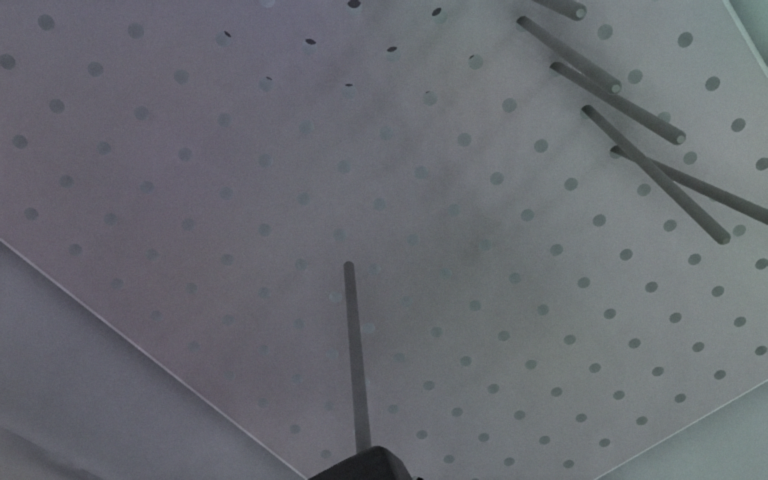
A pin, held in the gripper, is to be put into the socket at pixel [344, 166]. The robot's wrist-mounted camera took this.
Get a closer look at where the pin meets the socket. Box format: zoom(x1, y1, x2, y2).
zoom(180, 100, 500, 420)
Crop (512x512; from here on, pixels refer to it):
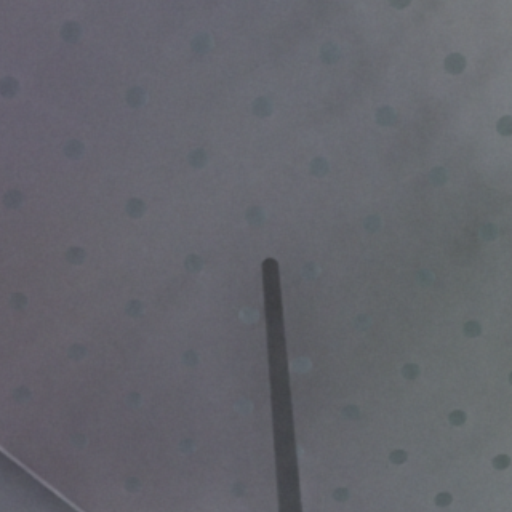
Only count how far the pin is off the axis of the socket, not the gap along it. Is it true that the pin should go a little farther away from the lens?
No
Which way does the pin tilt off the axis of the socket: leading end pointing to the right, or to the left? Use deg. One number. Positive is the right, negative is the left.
-2
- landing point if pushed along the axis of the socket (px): (269, 176)
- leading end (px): (269, 262)
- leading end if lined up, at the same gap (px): (261, 183)
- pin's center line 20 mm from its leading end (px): (279, 378)
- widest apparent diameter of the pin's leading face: 17 px
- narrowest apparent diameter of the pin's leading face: 15 px
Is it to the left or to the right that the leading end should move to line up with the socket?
left
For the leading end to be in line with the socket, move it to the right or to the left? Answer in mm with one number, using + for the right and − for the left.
-0.8
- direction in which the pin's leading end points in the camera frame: [-0.09, -0.45, 0.89]
